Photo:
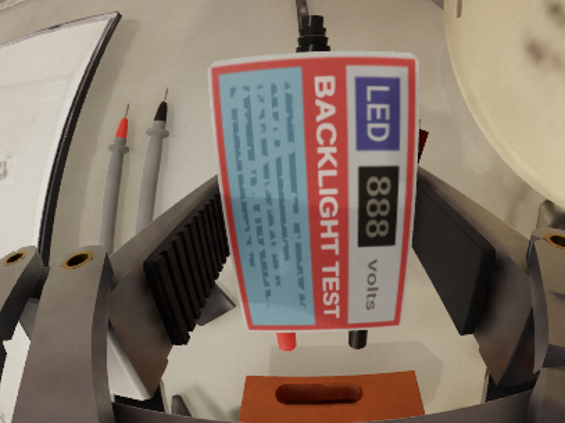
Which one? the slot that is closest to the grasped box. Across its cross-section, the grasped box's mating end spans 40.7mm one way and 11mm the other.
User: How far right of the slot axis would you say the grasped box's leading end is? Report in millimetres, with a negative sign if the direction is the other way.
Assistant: +3
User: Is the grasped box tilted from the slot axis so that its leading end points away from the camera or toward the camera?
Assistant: Toward
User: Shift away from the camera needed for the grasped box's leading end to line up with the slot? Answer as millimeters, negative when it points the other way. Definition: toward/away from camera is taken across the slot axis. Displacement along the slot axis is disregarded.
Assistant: -9
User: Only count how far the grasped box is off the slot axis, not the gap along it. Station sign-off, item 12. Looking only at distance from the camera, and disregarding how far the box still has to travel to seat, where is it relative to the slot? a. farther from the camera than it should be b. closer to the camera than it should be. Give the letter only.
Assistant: a
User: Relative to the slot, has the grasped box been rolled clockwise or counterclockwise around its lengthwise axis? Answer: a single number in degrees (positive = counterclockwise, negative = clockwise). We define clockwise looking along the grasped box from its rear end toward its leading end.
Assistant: -0.2
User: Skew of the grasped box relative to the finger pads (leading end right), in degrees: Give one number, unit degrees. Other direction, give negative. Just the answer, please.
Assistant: -0.1
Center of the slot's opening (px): (318, 393)
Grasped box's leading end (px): (322, 344)
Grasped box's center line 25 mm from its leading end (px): (320, 298)
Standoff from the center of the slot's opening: 28 mm
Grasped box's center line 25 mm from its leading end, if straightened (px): (321, 303)
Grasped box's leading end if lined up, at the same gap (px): (316, 360)
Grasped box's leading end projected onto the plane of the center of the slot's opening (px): (323, 378)
